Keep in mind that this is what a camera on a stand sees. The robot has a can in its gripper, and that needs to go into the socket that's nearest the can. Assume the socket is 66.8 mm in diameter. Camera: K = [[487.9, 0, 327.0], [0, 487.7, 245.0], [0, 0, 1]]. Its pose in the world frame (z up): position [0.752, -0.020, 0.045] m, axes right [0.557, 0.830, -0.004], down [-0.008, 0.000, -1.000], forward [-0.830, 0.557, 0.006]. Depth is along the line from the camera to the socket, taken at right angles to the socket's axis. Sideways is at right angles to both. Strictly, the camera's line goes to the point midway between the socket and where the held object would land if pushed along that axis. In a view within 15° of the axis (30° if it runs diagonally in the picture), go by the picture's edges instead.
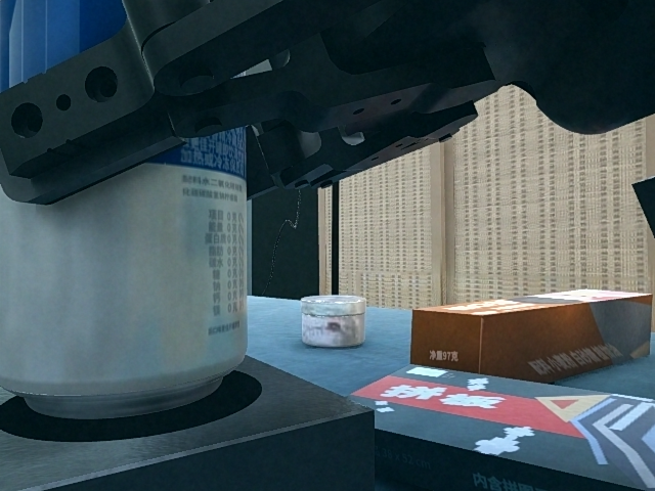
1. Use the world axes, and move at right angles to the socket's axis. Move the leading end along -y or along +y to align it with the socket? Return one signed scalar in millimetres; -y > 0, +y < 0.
-1.9
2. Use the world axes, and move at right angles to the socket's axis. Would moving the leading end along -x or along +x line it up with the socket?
+x
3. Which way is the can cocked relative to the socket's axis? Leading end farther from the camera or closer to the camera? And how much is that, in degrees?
0°
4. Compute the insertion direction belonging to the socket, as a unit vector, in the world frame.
[0.00, 0.00, -1.00]
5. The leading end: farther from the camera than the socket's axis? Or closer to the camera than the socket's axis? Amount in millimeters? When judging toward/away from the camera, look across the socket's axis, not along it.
Farther, 1.4 mm
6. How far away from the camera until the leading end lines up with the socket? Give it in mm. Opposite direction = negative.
-1.4
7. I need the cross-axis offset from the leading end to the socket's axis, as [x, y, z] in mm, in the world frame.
[1.9, 1.9, 0.0]
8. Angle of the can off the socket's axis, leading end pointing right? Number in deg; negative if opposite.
0
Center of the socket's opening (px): [139, 393]
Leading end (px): [130, 389]
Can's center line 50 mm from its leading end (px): [129, 209]
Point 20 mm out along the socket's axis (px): [139, 321]
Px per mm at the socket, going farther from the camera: 1.0
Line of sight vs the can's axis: 75°
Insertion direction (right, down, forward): [0.00, 1.00, -0.01]
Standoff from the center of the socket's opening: 1.0 mm
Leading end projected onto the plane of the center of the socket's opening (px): [130, 393]
